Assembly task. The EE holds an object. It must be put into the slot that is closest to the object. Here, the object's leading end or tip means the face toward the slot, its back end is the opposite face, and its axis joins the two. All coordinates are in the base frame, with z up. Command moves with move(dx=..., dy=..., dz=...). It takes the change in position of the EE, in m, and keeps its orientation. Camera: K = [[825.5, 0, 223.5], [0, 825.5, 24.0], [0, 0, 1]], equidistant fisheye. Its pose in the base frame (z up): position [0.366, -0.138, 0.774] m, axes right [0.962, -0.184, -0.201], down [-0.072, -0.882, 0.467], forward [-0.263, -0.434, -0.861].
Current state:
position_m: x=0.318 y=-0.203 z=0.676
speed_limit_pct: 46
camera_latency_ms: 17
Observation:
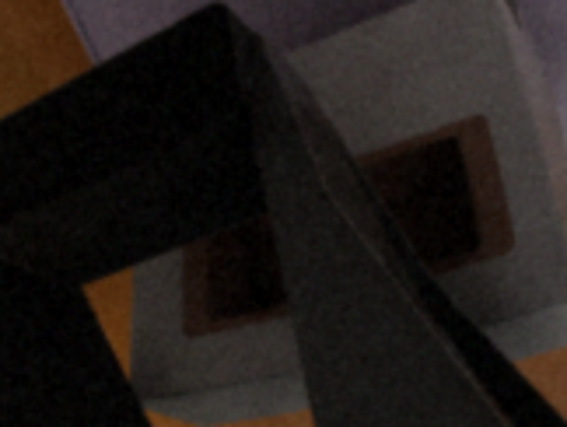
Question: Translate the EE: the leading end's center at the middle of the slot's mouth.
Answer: move(dx=0.021, dy=-0.018, dz=-0.010)
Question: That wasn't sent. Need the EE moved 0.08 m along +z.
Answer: move(dx=0.000, dy=0.000, dz=0.080)
